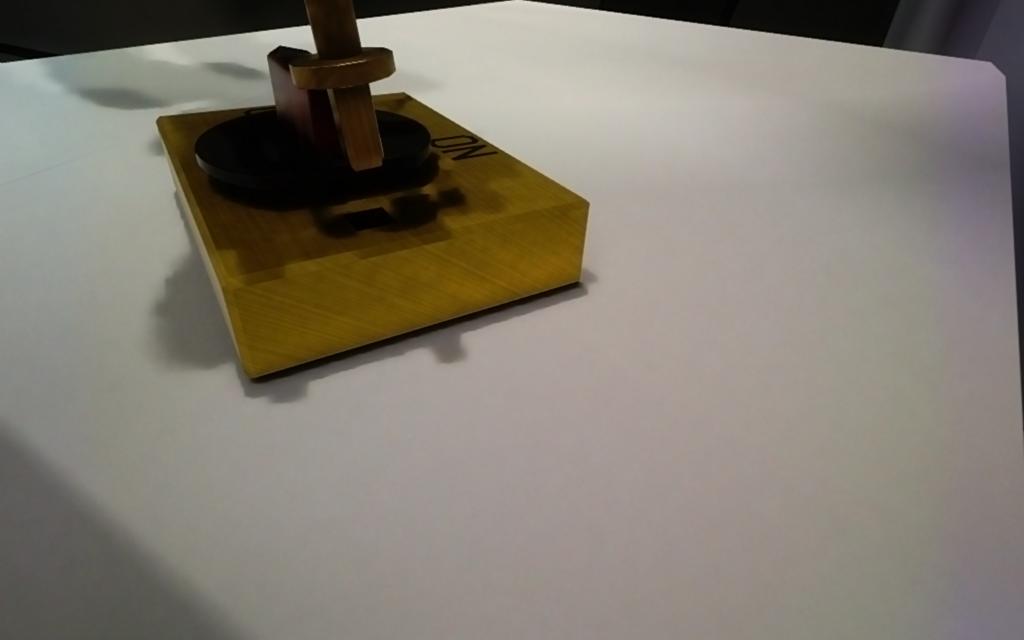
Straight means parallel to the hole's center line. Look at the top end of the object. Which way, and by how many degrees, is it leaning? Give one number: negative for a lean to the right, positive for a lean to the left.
+7°

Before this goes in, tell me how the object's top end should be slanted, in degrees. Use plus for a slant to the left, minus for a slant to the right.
-7°

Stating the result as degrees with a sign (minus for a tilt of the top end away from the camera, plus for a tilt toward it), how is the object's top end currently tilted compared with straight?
-3°

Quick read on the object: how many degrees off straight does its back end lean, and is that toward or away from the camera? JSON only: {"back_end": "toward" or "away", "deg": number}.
{"back_end": "away", "deg": 3}
